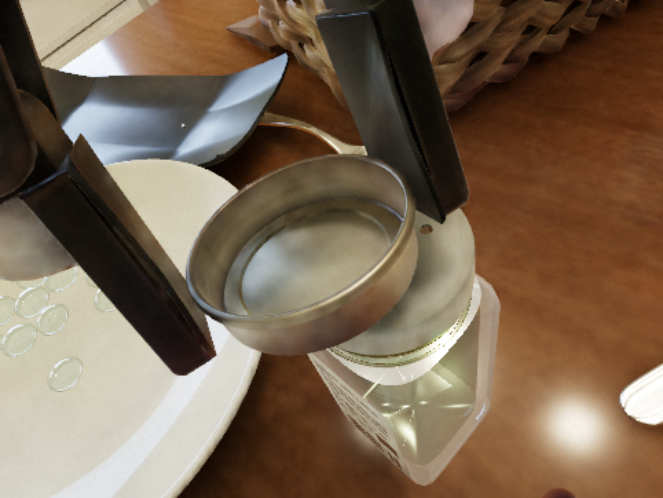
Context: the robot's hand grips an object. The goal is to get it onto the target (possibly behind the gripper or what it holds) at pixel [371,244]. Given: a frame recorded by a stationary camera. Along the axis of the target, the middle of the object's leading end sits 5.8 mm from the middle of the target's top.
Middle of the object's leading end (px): [313, 267]
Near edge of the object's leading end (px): [333, 348]
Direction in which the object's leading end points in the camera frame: [0.36, 0.71, 0.61]
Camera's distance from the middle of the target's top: 10.0 cm
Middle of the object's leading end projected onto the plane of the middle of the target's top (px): [320, 283]

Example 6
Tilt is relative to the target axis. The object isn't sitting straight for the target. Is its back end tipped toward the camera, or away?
Away

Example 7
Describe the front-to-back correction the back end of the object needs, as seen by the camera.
Leaning toward the camera

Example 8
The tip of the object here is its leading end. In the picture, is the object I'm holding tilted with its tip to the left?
No

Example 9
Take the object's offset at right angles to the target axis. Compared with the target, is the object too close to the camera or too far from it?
Too close

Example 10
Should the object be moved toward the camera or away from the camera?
away from the camera
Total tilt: 11 deg
